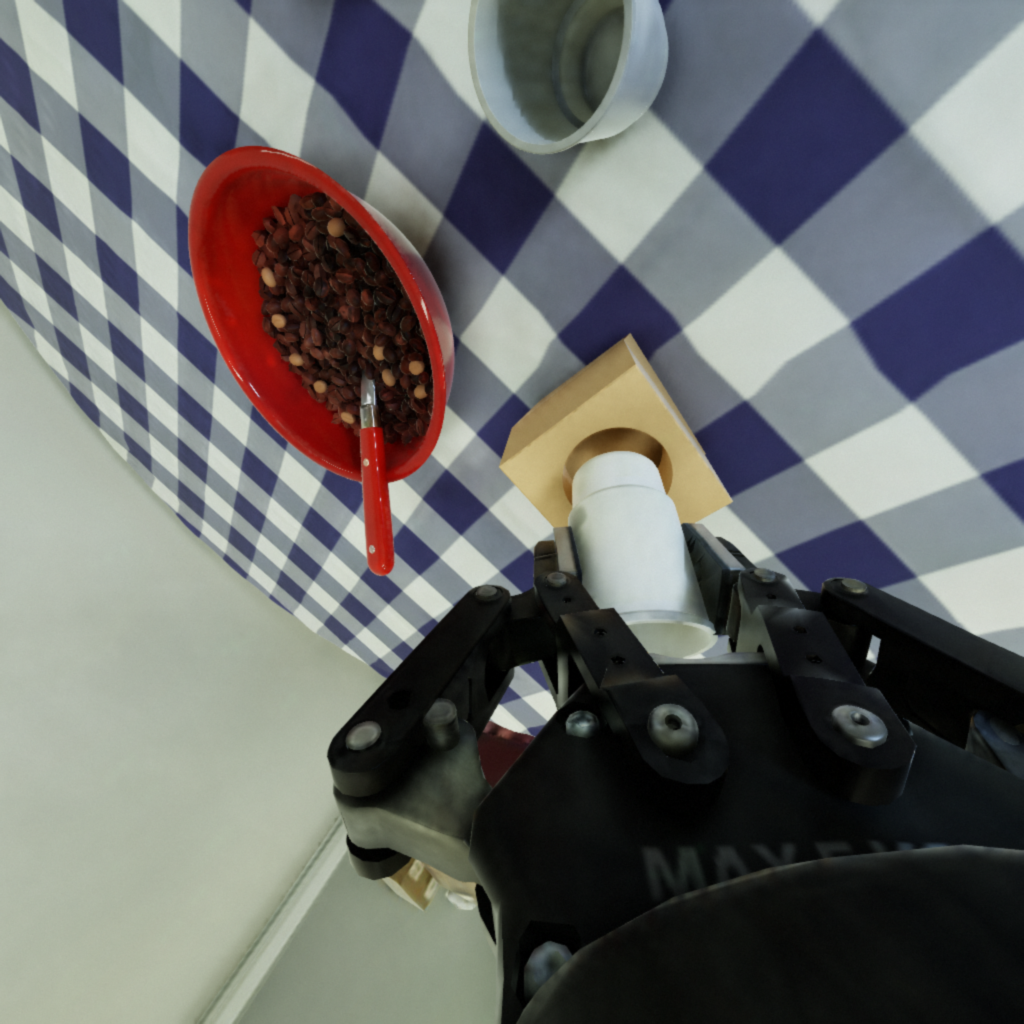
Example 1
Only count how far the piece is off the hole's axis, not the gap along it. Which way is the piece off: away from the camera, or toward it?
toward
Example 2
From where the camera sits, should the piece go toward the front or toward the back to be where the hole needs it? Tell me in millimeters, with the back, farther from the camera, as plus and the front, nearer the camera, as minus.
+5.8 mm
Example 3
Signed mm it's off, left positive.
0.7 mm
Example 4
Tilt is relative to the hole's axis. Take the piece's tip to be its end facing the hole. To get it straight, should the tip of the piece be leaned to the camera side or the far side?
Lean it 26° to the far side.
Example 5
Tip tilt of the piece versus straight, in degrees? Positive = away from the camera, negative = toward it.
-26°
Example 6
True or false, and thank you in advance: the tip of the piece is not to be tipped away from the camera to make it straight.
False
